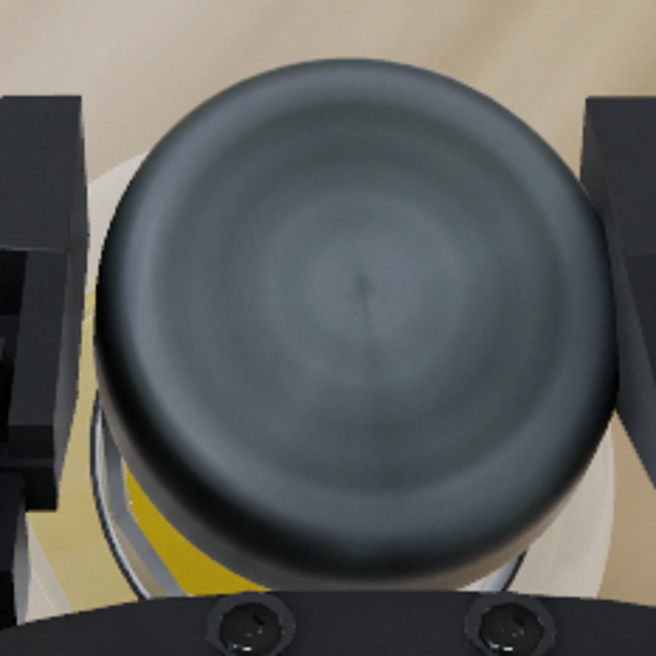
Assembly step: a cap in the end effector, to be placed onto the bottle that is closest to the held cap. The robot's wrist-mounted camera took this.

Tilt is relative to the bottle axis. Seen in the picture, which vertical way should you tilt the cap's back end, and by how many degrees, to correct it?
Down, 14°
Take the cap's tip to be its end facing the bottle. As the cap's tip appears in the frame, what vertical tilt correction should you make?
Tip tilted up
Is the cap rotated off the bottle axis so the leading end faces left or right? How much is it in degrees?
0 deg
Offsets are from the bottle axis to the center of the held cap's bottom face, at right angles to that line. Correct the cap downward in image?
Yes
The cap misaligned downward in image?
No
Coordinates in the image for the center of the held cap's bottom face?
(350, 340)
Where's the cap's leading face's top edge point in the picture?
(338, 101)
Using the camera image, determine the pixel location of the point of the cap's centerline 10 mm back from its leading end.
(360, 299)
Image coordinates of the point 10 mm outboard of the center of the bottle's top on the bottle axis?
(314, 431)
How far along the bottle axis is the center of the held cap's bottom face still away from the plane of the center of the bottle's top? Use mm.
Can't tell exactly when looking along the axis: roughly 1 to 22 mm. A side view would settle it.
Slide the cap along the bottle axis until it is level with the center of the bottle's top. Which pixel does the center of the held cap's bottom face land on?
(334, 352)
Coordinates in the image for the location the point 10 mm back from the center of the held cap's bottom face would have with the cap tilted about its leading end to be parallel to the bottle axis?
(362, 330)
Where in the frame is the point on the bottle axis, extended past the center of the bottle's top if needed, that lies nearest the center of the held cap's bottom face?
(318, 429)
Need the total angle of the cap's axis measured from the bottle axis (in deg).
14
